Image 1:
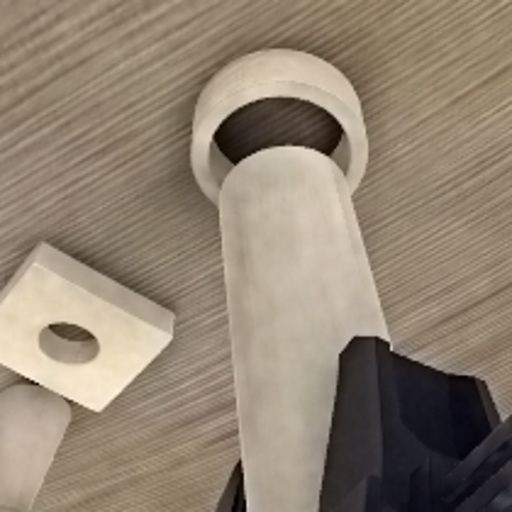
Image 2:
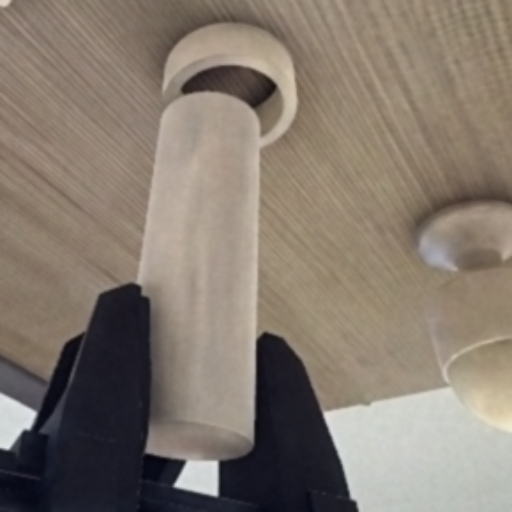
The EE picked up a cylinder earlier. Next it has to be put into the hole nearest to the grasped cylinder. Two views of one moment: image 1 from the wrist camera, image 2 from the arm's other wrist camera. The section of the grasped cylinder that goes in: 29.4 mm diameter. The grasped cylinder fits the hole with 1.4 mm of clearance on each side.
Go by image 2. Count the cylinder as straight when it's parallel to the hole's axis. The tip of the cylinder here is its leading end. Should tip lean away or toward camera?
away
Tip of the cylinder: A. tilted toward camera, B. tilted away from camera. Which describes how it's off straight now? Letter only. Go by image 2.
A
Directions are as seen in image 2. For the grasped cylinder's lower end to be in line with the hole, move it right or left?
Right
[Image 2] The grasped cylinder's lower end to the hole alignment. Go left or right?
Right
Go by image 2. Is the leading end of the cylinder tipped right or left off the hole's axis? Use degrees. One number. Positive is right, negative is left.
3
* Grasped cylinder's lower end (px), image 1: (282, 195)
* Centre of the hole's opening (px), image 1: (279, 158)
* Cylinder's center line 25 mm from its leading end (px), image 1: (296, 271)
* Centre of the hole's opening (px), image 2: (229, 108)
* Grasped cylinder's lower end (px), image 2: (210, 124)
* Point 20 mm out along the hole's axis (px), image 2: (229, 156)
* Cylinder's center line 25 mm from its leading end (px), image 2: (204, 192)
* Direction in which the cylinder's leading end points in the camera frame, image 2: [0.09, -0.78, 0.61]
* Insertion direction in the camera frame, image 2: [0.04, -0.73, 0.68]
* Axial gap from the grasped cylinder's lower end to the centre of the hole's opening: 7 mm
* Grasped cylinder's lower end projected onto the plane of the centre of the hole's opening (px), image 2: (210, 109)
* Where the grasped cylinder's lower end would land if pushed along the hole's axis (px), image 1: (282, 178)
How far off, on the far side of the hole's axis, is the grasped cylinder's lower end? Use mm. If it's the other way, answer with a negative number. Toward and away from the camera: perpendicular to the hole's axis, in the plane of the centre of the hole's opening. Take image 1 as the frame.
6
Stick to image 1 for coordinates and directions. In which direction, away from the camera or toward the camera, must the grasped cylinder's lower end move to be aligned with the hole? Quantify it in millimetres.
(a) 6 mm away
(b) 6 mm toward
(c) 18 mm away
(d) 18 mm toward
b
